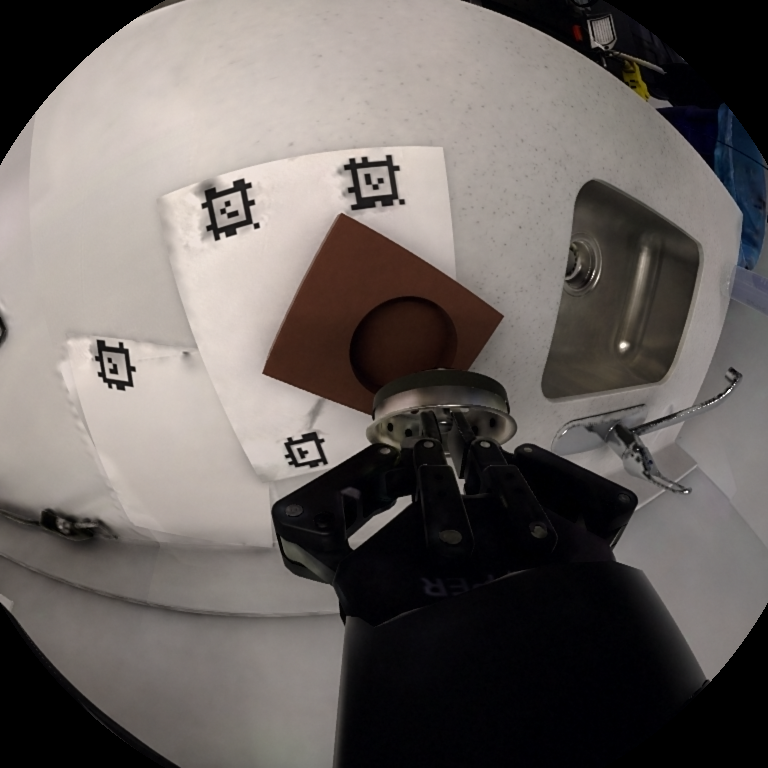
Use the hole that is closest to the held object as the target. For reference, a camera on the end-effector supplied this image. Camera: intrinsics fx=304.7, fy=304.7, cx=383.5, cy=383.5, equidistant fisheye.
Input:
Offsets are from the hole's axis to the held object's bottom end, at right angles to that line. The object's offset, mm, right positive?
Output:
8.6 mm

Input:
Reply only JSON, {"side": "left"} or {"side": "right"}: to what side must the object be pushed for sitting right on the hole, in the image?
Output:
{"side": "left"}

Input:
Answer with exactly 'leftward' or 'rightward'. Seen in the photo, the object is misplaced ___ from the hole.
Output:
rightward

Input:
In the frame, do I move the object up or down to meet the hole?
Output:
up

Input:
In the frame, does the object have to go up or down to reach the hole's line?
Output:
It has to go up in the frame.

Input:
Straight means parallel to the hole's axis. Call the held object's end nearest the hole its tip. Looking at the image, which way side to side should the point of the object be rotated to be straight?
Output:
Left

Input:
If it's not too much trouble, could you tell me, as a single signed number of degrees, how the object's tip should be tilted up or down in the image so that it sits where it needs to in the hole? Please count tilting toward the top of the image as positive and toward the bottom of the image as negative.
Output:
-30.8°

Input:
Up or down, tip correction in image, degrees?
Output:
Down 30.8°
